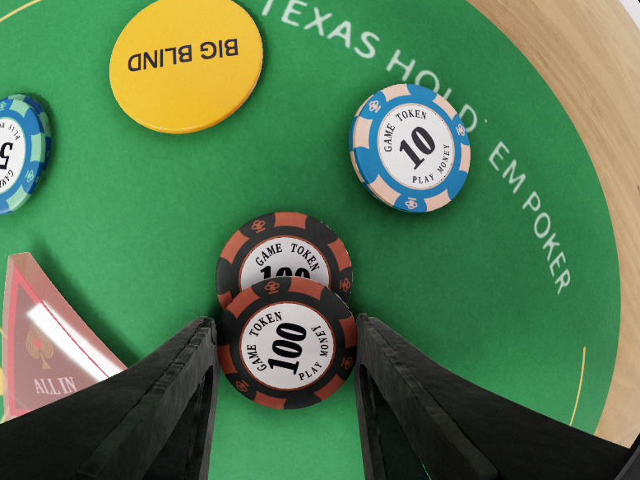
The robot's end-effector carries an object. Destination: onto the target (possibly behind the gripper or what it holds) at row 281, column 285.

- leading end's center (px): [287, 344]
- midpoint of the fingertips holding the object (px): [287, 336]
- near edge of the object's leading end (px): [269, 277]
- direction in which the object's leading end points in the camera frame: [0.00, 0.11, 0.99]
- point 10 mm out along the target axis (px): [288, 289]

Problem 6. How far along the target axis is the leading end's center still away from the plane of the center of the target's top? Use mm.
Unclear from nearly end-on: probably 0 to 7 mm. A side view would settle it.
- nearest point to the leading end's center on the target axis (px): [286, 284]
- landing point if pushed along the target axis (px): [286, 339]

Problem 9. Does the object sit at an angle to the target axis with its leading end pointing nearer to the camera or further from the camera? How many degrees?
further, 6°

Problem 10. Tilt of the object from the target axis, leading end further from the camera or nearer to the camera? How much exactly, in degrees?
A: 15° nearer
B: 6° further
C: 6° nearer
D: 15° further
B

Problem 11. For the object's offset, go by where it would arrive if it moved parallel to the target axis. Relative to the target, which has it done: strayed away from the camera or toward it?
away
